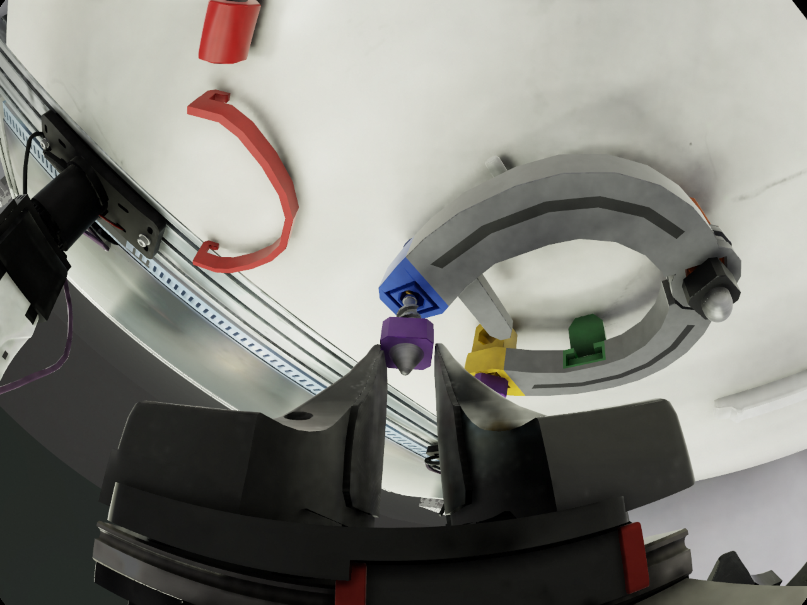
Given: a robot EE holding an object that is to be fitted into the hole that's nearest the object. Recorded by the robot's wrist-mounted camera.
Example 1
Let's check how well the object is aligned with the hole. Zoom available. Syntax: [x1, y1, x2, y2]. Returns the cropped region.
[360, 250, 470, 360]
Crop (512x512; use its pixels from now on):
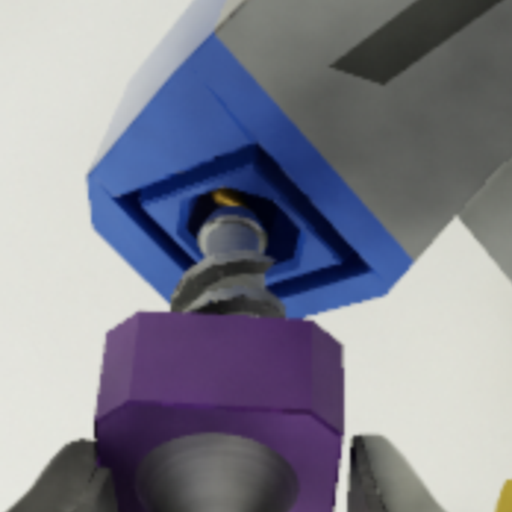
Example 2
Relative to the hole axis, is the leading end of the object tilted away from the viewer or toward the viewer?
Away
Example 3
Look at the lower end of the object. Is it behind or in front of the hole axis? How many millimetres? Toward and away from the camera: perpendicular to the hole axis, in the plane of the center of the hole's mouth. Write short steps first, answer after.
Leading end at [233, 222], hole at [240, 234]
Gap along the axis ≈ 2.0 mm
Pushed straight in, it lands at [238, 208]
Its miss has a component of 23.5 px toward the viewer
Scale that way ≈ 6.17 px/mm
Offset = 23.5 / 6.17 = 3.8 mm
Answer: In front, 3.8 mm
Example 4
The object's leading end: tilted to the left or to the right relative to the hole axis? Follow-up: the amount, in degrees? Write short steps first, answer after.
Leading end at [233, 222]
30 mm back along its center line: [218, 449]
If it were straight, that would be at [148, 463]
The difference has a component of 61.8 px to the right
At about 11.15 px/mm, that's 61.8 / 11.15 = 5.5 mm
Its rear end leans asin(5.5 / 30) = 11° that way, so its leading end points to the left
Answer: Left, 11 degrees
